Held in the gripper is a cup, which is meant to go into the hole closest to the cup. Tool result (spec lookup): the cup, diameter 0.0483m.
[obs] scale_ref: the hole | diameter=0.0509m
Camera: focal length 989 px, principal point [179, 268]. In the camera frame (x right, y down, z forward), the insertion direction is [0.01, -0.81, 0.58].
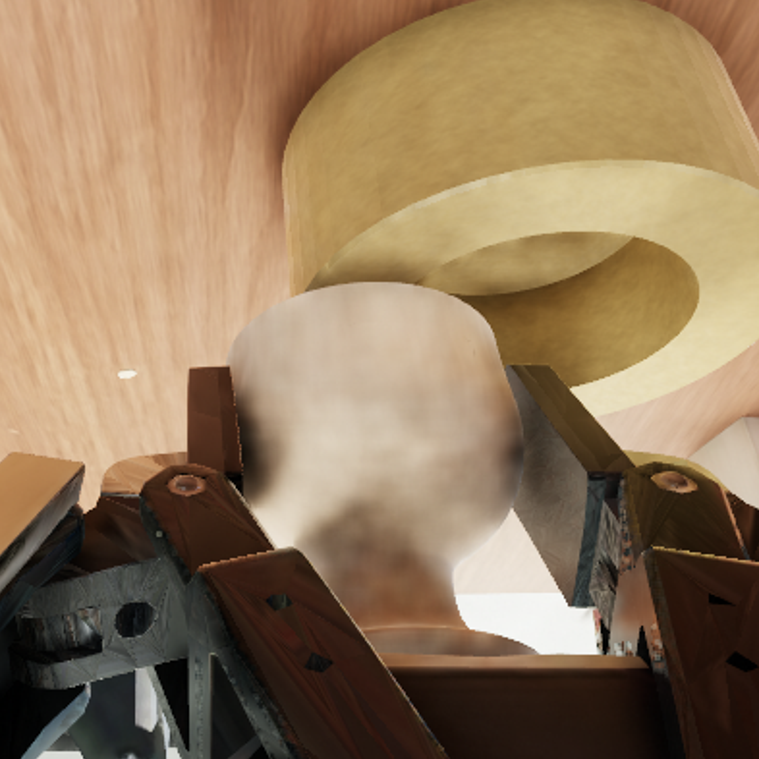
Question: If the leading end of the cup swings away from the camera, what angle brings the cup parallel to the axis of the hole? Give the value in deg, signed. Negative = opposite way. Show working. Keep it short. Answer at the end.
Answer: Leading end at [358, 362]
30 mm back along its center line: [378, 524]
If it were straight, that would be at [377, 528]
The difference has a component of 4.1 px nearer to the camera
At about 2.47 px/mm, that's 4.1 / 2.47 = 1.7 mm
Its tail end leans asin(1.7 / 30) = 3° that way, so its leading end points further from the camera
Final answer: -3

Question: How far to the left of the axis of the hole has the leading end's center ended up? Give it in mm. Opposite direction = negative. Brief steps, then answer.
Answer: Leading end at [358, 362], hole at [534, 324]
Gap along the axis ≈ 2.5 mm
Pushed straight in, it lands at [357, 349]
Its miss has a component of 179.5 px to the left
Scale that way ≈ 6.0 px/mm
Offset = 179.5 / 6.0 = 29.9 mm
Final answer: +29.9

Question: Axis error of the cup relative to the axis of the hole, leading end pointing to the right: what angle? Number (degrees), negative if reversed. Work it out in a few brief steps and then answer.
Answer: Leading end at [358, 362]
30 mm back along its center line: [378, 524]
If it were straight, that would be at [377, 528]
The difference has a component of 2.6 px to the right
At about 6.49 px/mm, that's 2.6 / 6.49 = 0.4 mm
Its tail end leans asin(0.4 / 30) = 1° that way, so its leading end points to the left
Final answer: -1
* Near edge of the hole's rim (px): [531, 235]
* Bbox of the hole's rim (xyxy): [381, 232, 699, 396]
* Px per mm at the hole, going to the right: 6.3
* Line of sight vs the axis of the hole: 59°
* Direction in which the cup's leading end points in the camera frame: [0.01, -0.78, 0.63]
